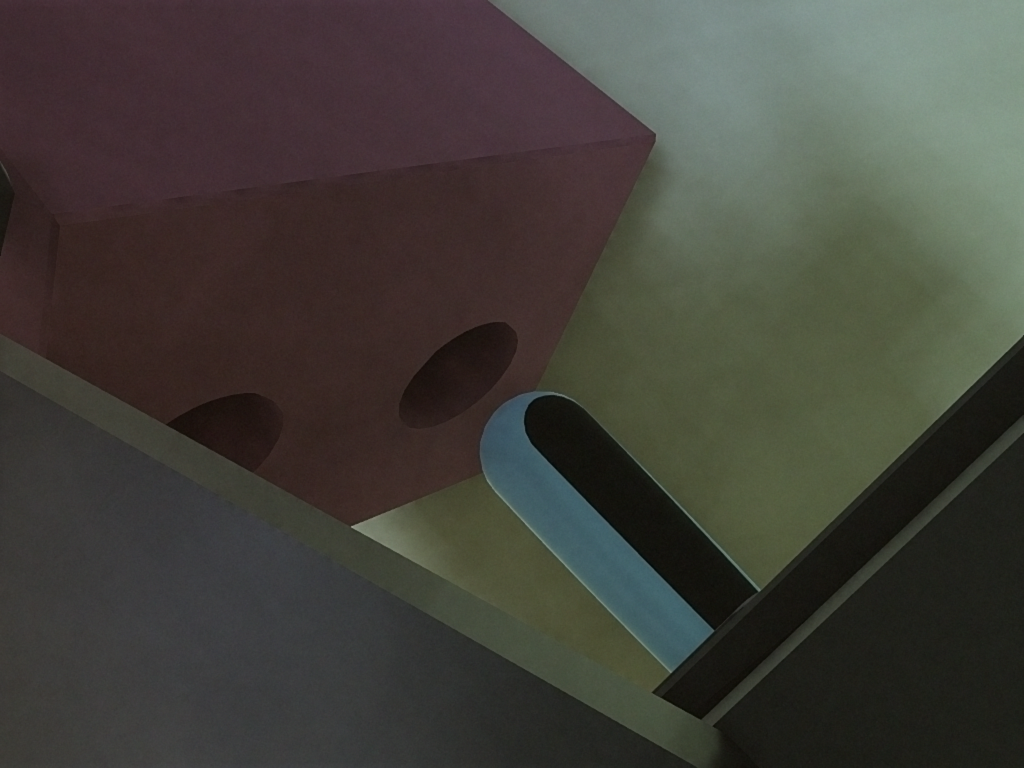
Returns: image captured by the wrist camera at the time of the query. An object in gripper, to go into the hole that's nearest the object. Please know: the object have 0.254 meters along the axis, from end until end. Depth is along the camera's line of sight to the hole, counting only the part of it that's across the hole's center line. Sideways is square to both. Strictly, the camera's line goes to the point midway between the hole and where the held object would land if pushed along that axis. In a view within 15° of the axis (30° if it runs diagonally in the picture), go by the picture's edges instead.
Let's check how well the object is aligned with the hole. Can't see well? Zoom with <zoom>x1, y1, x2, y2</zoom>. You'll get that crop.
<zoom>350, 120, 840, 610</zoom>
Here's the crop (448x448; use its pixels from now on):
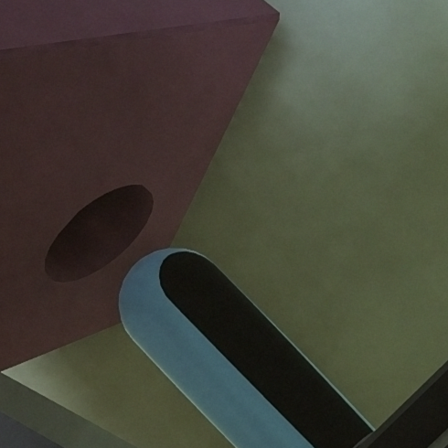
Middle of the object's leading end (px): (138, 264)
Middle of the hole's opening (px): (100, 234)
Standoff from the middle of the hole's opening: 5.7 mm
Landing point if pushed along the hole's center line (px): (111, 235)
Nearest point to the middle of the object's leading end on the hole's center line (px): (127, 263)
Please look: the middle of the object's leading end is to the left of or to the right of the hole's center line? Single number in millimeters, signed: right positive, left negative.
+0.9
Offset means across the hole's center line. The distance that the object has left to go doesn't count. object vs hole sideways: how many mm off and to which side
0.9 mm, right
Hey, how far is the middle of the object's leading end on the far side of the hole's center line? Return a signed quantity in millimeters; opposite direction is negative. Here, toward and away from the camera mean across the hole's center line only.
+2.4
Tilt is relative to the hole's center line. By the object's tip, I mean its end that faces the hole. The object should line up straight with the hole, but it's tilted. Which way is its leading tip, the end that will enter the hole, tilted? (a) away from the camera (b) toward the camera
b
